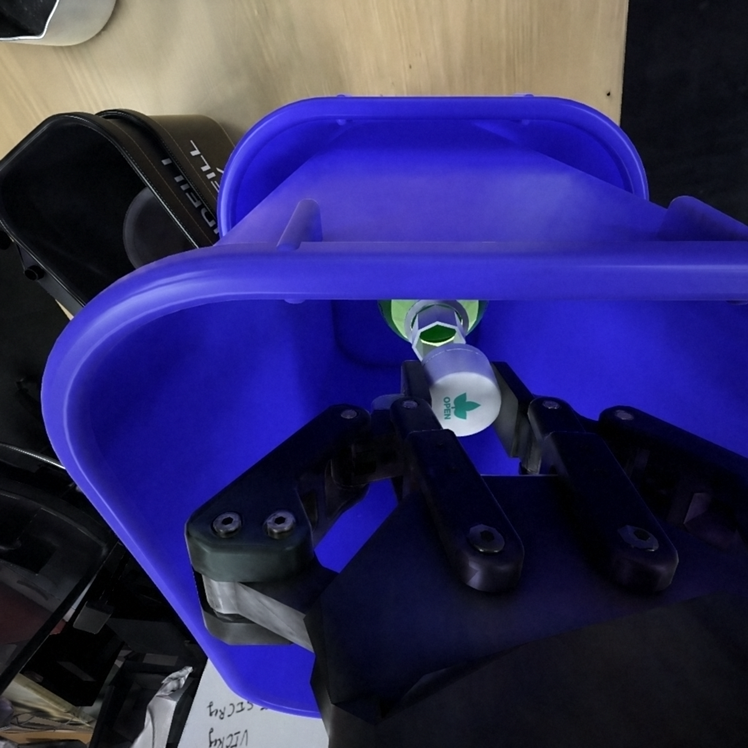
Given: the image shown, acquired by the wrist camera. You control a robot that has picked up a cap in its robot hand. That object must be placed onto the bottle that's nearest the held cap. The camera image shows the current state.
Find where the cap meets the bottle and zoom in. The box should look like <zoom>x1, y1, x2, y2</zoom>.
<zoom>360, 280, 530, 450</zoom>
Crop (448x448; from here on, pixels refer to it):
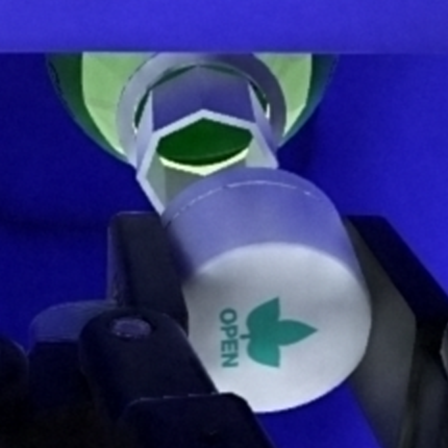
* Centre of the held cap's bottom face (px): x=245, y=250
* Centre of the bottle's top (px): x=206, y=172
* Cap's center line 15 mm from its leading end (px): x=260, y=309
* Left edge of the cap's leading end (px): x=148, y=265
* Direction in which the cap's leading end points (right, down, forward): [0.02, -0.56, 0.83]
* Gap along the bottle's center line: 28.8 mm
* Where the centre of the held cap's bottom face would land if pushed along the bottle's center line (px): x=230, y=156
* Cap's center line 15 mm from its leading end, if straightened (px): x=254, y=311

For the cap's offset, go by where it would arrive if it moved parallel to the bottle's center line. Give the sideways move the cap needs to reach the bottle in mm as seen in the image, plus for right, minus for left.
-4.5 mm

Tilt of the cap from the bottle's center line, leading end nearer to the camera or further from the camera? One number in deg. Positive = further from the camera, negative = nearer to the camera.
0

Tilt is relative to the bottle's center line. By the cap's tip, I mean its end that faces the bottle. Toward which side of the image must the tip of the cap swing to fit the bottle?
Right

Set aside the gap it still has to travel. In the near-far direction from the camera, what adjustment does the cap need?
Move it farther from the camera.

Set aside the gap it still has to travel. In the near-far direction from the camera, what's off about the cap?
It's too near the camera.
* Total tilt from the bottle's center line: 3 degrees
